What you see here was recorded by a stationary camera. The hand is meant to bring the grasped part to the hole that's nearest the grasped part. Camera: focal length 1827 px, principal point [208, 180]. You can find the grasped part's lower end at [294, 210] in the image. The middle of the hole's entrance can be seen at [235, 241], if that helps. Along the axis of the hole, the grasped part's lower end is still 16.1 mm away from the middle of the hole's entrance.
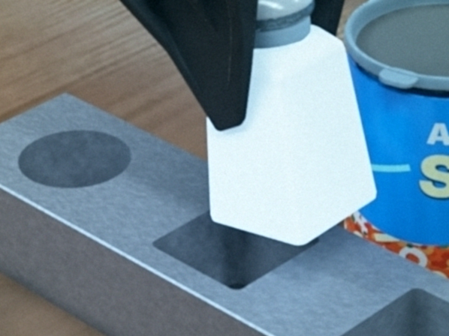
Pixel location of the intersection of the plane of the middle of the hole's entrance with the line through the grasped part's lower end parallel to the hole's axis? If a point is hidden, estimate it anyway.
[294, 254]

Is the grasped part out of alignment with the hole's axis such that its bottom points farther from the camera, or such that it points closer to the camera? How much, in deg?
closer, 6°

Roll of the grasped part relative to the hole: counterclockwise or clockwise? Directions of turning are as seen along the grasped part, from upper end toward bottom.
counterclockwise

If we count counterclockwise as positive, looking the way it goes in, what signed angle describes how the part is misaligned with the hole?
3°

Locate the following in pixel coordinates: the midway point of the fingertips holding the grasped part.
[275, 103]

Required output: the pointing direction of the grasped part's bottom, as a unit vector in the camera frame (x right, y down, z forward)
[0.14, 0.90, 0.42]

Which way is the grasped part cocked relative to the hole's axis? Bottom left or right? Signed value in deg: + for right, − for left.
7

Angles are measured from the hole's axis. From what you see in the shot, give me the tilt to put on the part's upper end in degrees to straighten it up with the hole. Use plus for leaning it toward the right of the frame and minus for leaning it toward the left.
7°

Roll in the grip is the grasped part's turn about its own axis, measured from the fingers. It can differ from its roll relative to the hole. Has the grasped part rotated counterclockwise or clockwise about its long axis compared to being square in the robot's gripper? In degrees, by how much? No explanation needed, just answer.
counterclockwise, 3°

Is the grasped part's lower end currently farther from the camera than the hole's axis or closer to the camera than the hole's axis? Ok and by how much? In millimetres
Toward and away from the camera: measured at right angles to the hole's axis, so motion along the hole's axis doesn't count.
closer, 7 mm

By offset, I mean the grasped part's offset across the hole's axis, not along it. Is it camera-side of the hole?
Yes.
